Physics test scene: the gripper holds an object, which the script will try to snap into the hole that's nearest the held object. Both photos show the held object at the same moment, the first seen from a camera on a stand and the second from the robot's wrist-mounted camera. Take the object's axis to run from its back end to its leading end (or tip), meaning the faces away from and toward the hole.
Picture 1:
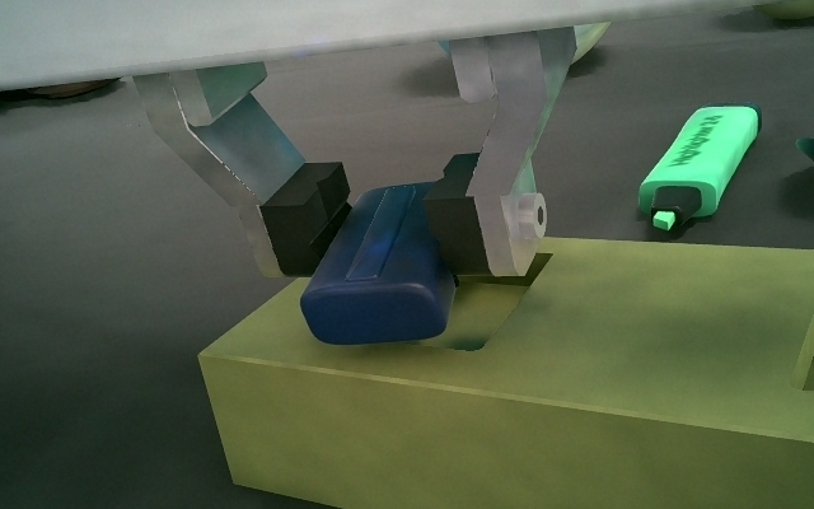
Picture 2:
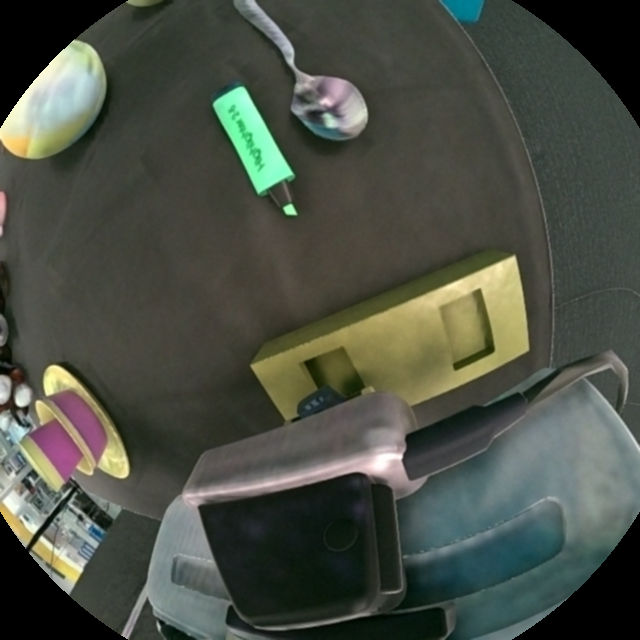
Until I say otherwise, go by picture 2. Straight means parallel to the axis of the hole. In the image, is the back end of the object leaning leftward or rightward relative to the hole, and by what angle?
Rightward, 4°
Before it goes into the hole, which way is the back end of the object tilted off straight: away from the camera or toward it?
The back end is tilted 8° away from the camera.
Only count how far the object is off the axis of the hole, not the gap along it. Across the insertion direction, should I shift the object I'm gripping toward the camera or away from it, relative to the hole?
I should shift it toward the camera.
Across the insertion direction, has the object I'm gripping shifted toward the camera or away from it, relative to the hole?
It has shifted away from the camera.
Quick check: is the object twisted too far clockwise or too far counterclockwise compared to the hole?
counterclockwise
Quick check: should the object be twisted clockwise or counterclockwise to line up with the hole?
clockwise
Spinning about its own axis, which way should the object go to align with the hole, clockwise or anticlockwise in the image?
It should go clockwise.
